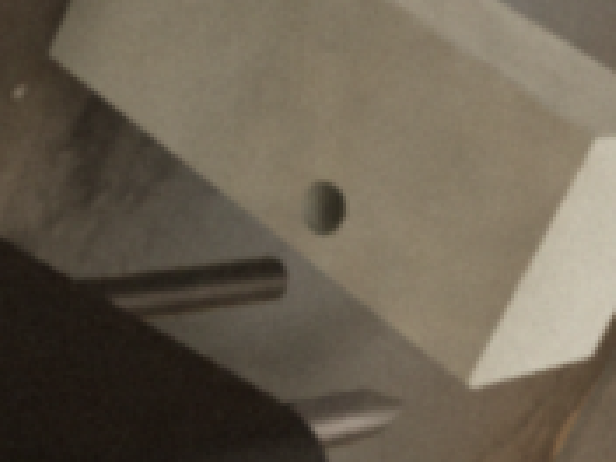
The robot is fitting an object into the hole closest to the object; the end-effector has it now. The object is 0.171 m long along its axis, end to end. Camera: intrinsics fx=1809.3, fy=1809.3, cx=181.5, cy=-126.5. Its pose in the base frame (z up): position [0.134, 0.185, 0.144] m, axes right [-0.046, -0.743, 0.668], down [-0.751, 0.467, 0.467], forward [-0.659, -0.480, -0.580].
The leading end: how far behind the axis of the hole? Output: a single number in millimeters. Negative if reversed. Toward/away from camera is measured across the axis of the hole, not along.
1.9
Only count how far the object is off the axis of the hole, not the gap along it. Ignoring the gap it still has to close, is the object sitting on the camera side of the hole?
No
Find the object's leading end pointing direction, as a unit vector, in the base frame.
[-0.63, -0.78, 0.02]
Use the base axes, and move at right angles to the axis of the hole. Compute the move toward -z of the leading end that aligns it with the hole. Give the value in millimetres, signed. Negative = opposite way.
3.2
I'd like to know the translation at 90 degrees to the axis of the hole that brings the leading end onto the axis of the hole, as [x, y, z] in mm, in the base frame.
[5.2, -4.1, -3.2]
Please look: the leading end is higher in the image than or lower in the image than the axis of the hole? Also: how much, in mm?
Lower, 7.1 mm
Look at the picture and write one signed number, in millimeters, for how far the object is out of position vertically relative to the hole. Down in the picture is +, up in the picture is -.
+7.1 mm
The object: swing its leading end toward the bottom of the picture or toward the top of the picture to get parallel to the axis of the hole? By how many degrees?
Up, 1°
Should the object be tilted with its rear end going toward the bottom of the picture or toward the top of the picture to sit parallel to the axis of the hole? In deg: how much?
Down, 1°
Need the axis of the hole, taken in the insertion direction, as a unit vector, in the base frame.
[-0.62, -0.79, 0.00]
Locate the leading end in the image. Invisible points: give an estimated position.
(273, 278)
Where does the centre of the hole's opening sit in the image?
(323, 207)
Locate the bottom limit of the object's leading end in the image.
(276, 301)
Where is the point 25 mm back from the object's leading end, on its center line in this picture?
(129, 292)
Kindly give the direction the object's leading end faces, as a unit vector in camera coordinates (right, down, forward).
[0.62, 0.12, 0.78]
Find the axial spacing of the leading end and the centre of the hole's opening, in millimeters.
8.8 mm
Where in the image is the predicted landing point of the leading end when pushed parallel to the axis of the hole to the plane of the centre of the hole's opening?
(317, 271)
